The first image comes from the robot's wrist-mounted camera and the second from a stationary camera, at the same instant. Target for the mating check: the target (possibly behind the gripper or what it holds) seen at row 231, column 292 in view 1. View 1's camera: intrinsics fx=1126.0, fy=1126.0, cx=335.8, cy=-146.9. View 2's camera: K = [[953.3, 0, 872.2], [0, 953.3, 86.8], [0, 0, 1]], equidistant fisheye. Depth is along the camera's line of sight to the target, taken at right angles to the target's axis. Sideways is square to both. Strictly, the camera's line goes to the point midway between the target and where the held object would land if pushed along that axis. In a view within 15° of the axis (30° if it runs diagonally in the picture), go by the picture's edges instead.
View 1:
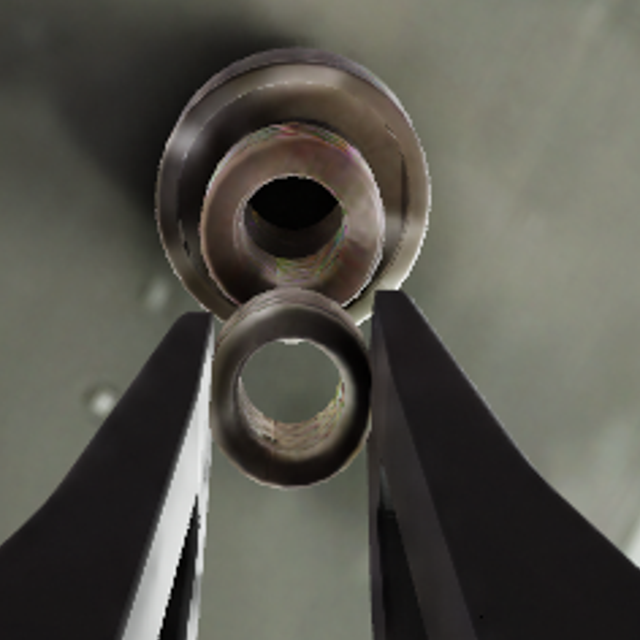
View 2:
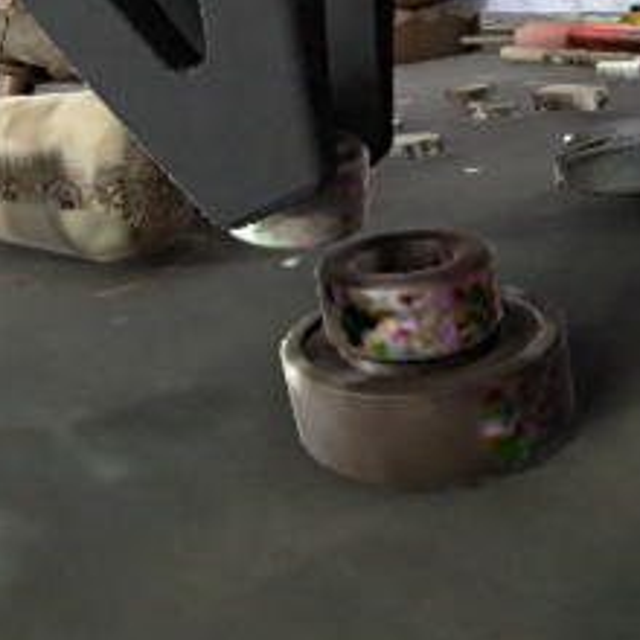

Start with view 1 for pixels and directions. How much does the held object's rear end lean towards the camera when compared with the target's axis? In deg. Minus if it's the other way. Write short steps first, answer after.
Leading end at (290, 370)
10 mm back along its center line: (290, 402)
If it were straight, that would be at (290, 418)
The difference has a component of 15.6 px closer to the camera
At about 11.17 px/mm, that's 15.6 / 11.17 = 1.4 mm
Its rear end leans asin(1.4 / 10) = 8° that way, so its leading end points farther from the camera
So: +8

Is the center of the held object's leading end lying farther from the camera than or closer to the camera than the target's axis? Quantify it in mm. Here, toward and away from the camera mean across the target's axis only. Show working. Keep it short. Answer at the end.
View 1: leading end at (290, 370), target at (292, 231)
View 2: leading end at (295, 225), target at (404, 253)
Let g be the gap along the axis, d the offset away from view 1's camera, and s the offset to the right in view 1
s ≈ -0.2 mm
In view 1 it looks 13.0 mm out along the axis: 0.3 g + 0.96 d = 13.0
In view 2 it looks 4.1 mm out along the axis: 0.95 g + 0.13 d - 0.27 s = 4.1
Solving: g = 2.5 mm, d = 12.8 mm
So: 12.8 mm farther
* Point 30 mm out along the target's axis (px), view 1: (293, 355)
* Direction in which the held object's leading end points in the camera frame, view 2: [-0.14, 0.98, 0.15]
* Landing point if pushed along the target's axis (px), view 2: (298, 248)
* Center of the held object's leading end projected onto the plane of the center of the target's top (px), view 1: (290, 359)
